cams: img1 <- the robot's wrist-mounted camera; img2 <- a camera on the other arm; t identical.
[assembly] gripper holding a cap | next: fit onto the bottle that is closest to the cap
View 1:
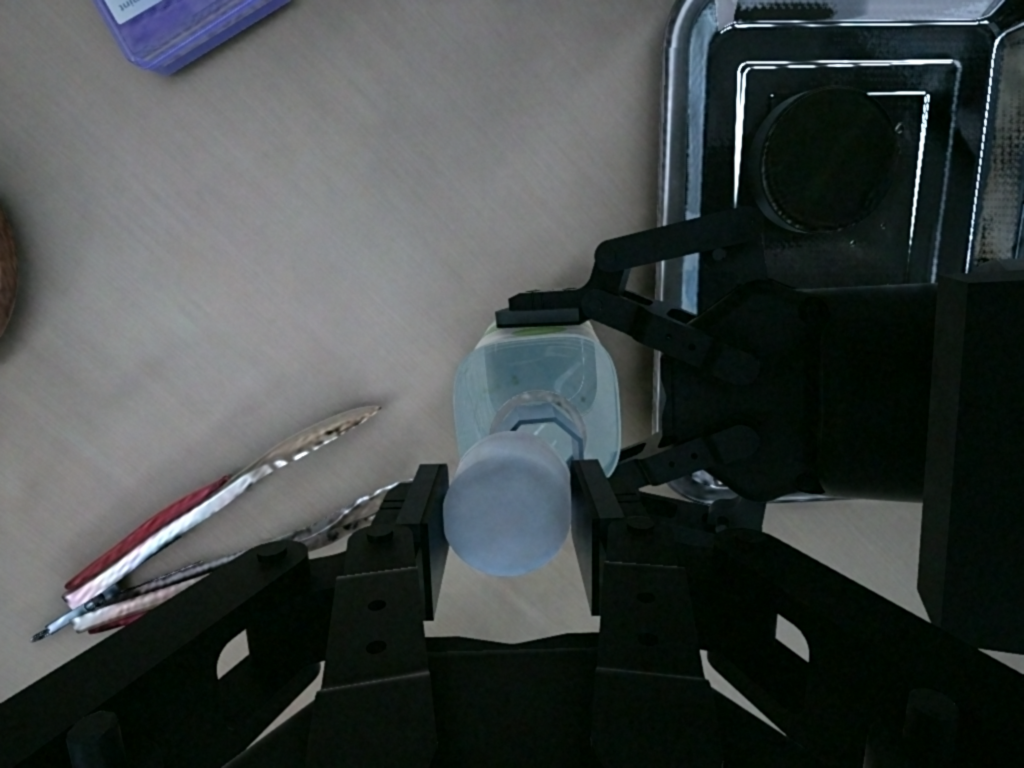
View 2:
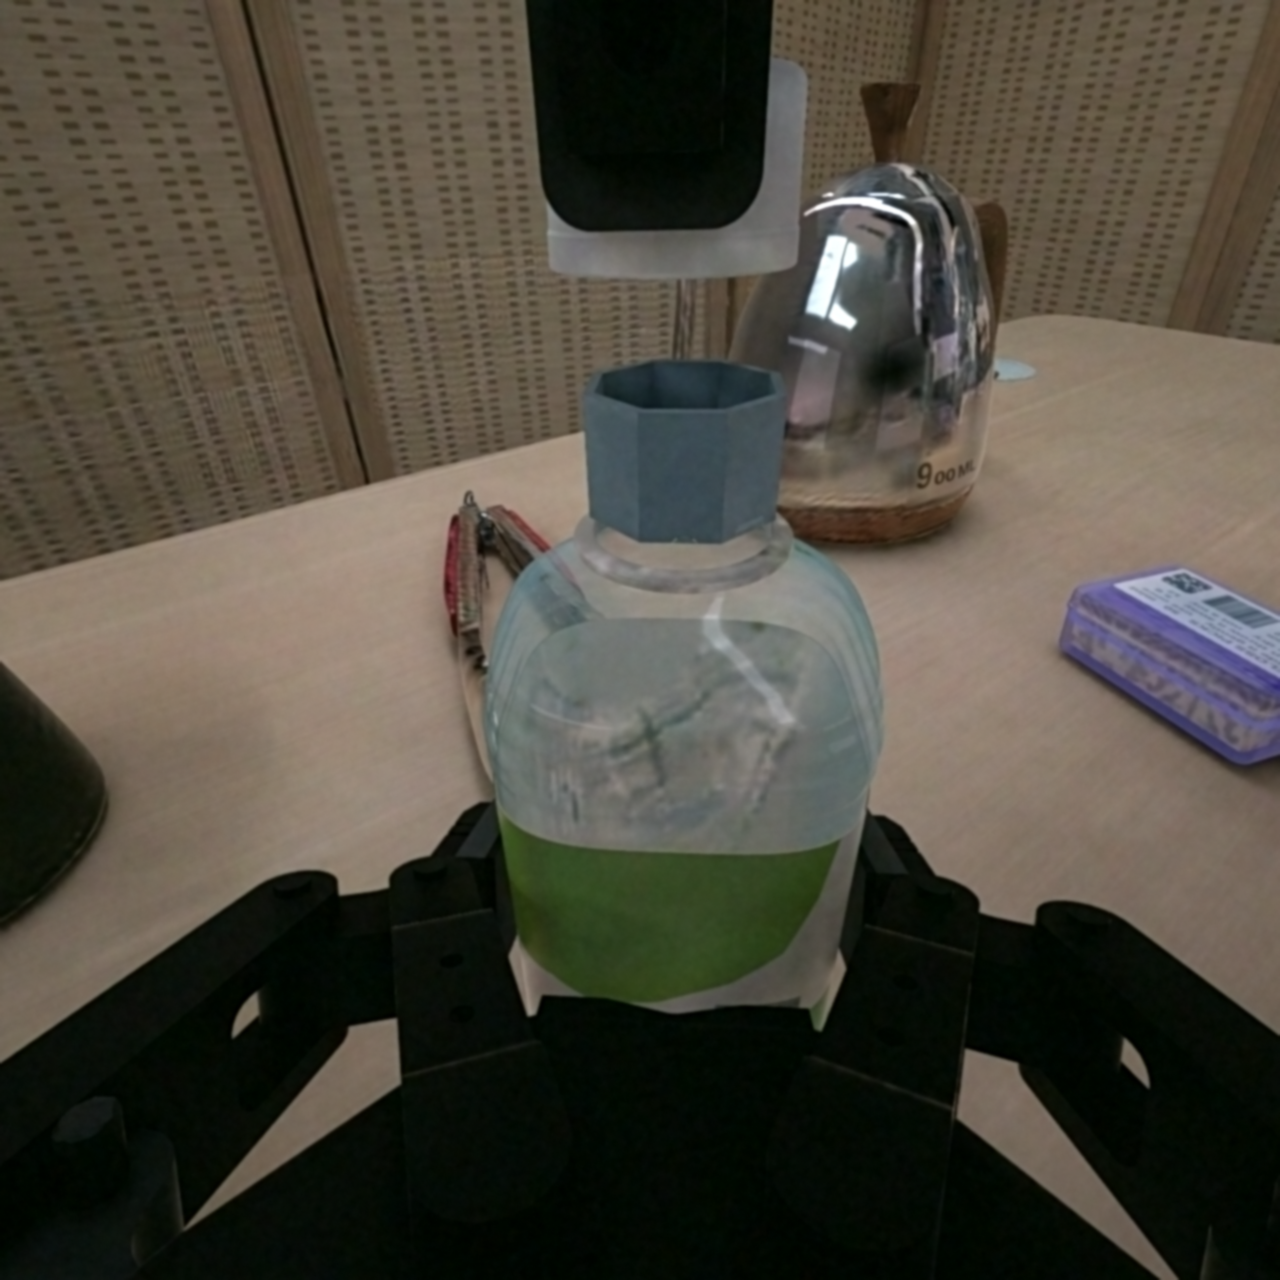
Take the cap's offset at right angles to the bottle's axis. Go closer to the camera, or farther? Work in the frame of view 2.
Closer.

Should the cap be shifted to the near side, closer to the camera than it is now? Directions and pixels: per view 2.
Yes

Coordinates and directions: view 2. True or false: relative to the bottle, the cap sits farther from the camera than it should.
True

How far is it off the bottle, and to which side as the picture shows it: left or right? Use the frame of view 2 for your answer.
2 mm to the left

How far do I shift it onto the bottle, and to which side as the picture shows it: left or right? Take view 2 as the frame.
2 mm to the right

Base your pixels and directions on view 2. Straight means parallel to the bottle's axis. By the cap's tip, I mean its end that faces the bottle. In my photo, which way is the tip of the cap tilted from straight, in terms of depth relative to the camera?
Toward the camera

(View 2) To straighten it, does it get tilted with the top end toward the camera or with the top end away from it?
Top toward

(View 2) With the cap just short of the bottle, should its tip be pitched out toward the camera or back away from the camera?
Back away from the camera
